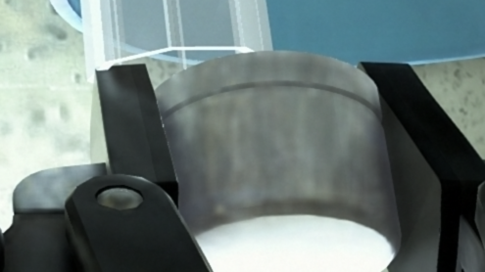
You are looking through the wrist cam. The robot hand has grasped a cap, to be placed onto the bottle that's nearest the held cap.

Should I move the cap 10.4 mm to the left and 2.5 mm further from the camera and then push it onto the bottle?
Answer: No. Swing the cap's tail end 13 degrees further from the camera, pivoting on its leading end. Then make that move, and guide it straight on.
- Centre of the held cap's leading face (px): (259, 104)
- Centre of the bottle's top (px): (179, 71)
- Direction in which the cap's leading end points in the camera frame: [0.01, -0.82, 0.58]
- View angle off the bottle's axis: 76 degrees
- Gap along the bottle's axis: 6.4 mm
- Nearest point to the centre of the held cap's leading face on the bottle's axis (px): (184, 115)
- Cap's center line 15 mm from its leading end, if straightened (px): (274, 215)
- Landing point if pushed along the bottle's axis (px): (253, 59)
